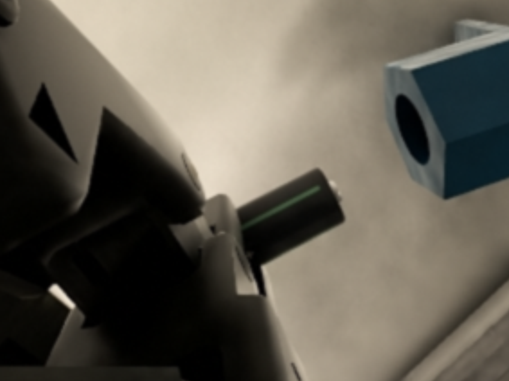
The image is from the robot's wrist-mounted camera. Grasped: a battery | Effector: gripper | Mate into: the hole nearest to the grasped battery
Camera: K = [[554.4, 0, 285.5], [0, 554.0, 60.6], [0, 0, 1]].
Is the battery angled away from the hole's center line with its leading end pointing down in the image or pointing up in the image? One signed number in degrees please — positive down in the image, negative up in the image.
-8.5
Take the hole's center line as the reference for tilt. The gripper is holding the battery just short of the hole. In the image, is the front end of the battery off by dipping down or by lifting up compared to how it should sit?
up
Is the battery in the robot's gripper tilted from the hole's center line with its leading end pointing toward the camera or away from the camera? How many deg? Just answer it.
7.4° toward
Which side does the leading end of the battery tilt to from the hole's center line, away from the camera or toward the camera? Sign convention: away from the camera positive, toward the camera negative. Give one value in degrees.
-7.4
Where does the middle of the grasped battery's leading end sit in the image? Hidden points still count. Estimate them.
(337, 190)
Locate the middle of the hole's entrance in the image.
(411, 129)
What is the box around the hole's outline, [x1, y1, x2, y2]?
[394, 94, 429, 165]
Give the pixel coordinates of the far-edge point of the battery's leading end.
(335, 189)
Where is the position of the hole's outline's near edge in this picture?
(423, 124)
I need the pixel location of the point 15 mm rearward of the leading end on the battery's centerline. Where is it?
(280, 219)
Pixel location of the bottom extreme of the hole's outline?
(424, 165)
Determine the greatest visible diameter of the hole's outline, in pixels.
75
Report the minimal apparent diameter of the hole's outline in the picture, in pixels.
25
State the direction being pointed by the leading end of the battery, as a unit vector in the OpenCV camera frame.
[0.90, -0.44, 0.07]
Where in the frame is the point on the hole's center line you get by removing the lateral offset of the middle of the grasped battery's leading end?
(326, 157)
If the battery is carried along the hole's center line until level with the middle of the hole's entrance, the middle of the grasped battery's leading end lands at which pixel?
(423, 161)
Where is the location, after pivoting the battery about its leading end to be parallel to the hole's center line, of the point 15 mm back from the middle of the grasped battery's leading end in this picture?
(276, 210)
